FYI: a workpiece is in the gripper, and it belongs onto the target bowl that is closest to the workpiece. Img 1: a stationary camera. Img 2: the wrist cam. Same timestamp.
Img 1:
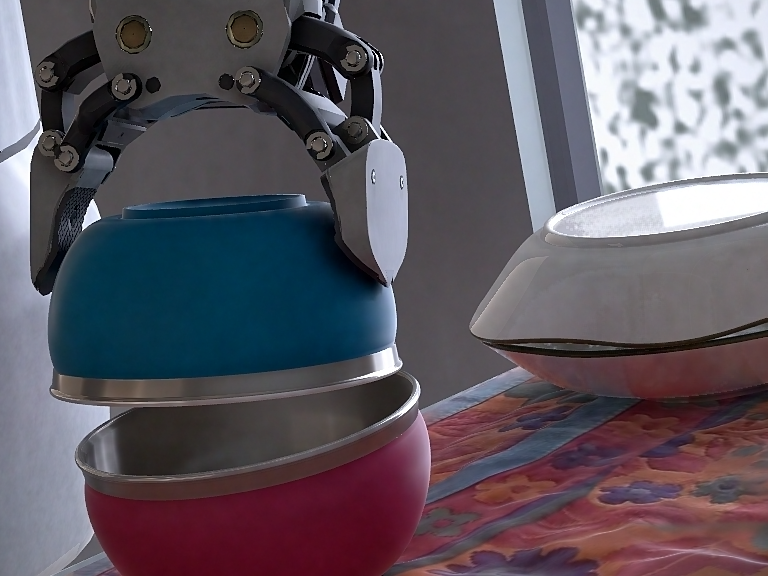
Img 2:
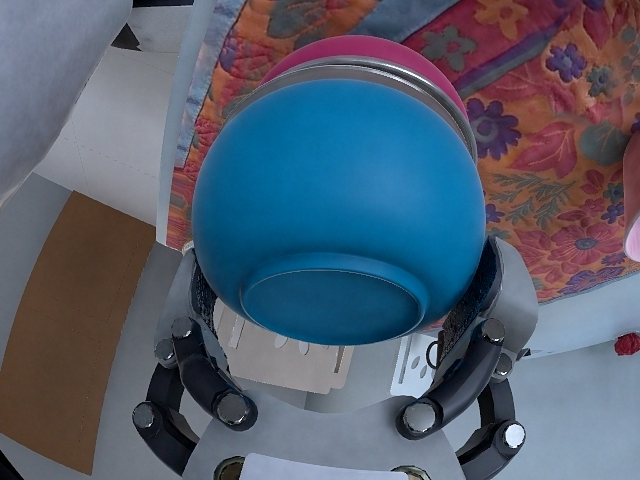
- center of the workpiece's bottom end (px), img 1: (227, 378)
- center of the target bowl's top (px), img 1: (247, 415)
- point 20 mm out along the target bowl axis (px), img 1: (235, 361)
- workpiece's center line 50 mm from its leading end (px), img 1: (216, 235)
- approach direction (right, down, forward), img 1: [0.18, 0.96, 0.22]
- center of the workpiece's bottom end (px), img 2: (340, 192)
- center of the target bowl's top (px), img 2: (353, 173)
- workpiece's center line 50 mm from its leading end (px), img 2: (333, 287)
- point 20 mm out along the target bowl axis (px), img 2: (349, 205)
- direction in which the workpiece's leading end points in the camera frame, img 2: [0.09, -0.78, 0.62]
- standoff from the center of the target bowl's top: 13.8 mm
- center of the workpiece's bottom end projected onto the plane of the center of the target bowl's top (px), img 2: (343, 171)
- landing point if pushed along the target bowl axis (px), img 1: (234, 416)
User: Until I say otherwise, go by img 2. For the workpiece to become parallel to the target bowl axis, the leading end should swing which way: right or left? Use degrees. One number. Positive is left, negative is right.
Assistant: -4
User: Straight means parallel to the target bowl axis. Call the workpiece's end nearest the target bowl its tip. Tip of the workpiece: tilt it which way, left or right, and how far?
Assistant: 4° to the right
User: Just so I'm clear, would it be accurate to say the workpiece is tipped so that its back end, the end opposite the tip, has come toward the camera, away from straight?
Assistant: Yes
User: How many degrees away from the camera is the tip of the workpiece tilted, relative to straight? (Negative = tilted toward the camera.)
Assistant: 9°
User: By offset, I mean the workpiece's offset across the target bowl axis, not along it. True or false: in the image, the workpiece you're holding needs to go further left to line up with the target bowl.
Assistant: False
